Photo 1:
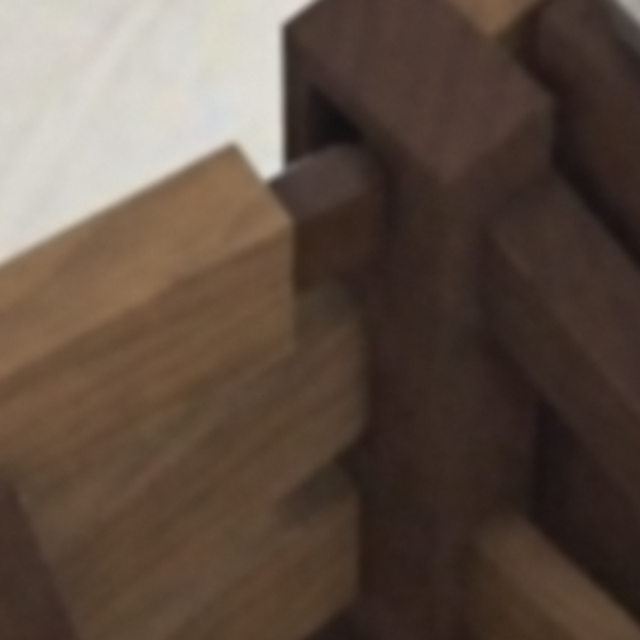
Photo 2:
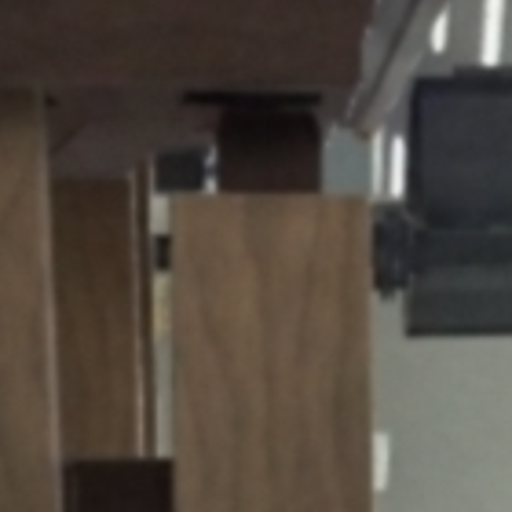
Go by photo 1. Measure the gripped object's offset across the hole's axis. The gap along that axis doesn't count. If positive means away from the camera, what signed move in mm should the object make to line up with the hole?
+4 mm
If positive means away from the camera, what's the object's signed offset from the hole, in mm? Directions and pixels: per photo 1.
-4 mm
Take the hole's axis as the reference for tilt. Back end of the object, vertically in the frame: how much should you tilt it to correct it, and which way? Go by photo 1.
10°, down
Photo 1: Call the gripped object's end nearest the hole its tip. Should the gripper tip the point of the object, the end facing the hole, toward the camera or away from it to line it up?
Away from it
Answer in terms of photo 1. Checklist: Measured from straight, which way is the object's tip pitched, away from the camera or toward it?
The tip is pitched 4° toward the camera.
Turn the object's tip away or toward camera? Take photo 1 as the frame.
away
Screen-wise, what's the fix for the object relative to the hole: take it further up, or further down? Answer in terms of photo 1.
Take it further up on the screen.
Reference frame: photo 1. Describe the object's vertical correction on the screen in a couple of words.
Move it up
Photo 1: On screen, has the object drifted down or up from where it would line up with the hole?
Down
